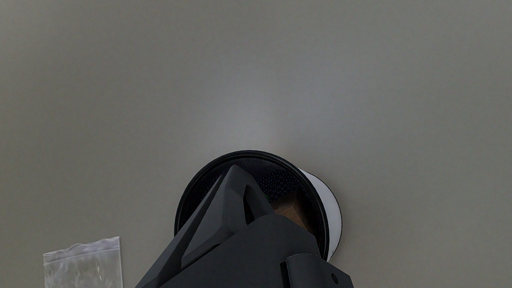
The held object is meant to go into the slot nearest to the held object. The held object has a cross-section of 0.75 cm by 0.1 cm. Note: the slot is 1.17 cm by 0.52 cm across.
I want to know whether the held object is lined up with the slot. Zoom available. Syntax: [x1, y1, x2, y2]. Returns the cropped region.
[220, 160, 320, 260]
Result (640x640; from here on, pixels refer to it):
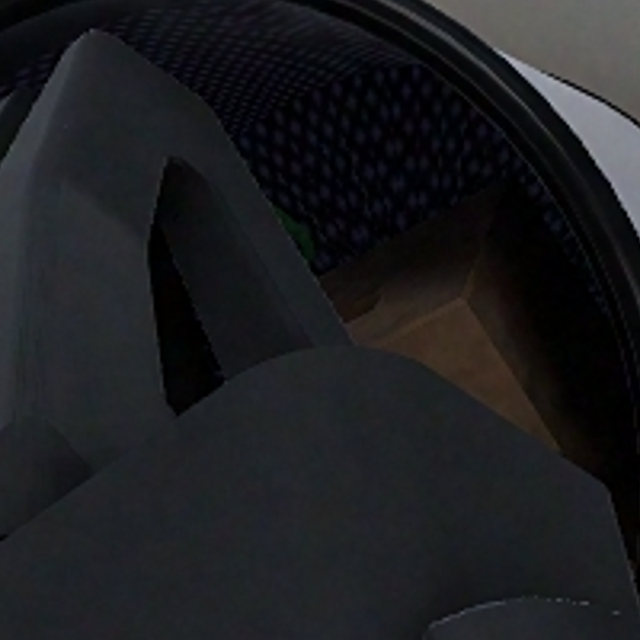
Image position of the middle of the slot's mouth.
(330, 323)
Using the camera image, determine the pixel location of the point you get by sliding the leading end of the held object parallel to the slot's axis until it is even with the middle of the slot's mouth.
(340, 329)
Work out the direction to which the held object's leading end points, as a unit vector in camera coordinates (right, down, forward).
[0.70, 0.63, 0.34]
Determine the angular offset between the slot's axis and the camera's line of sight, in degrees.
76
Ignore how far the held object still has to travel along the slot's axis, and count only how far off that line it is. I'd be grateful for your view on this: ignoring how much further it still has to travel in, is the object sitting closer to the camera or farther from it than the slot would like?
closer
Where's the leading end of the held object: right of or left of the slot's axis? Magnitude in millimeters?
0.5 mm right
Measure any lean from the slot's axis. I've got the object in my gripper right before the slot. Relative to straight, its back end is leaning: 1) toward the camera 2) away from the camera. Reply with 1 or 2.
1
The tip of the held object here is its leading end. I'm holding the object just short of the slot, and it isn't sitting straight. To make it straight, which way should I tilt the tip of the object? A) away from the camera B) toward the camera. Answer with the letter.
B
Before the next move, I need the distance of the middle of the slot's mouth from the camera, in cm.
19.0 cm
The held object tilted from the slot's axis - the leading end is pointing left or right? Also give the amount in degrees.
16° right
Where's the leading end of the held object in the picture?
(301, 269)
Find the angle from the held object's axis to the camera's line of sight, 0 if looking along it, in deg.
61
